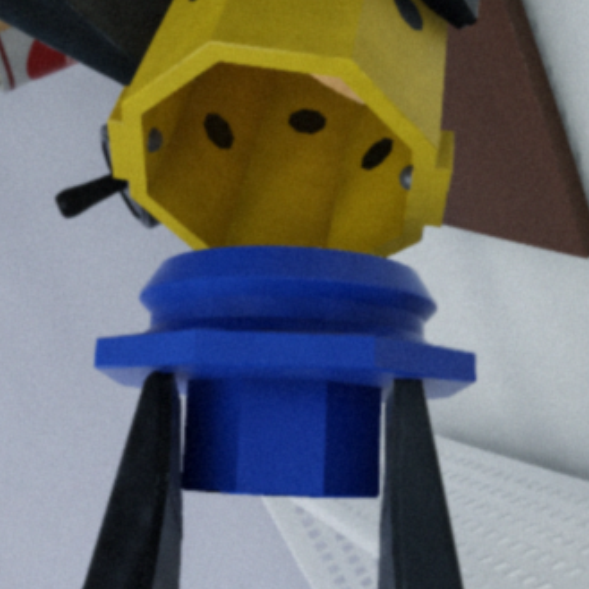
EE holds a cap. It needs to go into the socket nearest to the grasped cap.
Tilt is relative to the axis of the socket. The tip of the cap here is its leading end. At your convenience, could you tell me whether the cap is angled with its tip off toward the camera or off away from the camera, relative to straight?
Toward
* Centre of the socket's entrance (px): (274, 177)
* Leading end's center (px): (289, 277)
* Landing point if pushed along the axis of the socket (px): (311, 182)
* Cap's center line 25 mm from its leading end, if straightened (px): (251, 434)
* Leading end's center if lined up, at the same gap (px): (249, 271)
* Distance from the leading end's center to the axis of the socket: 5 mm
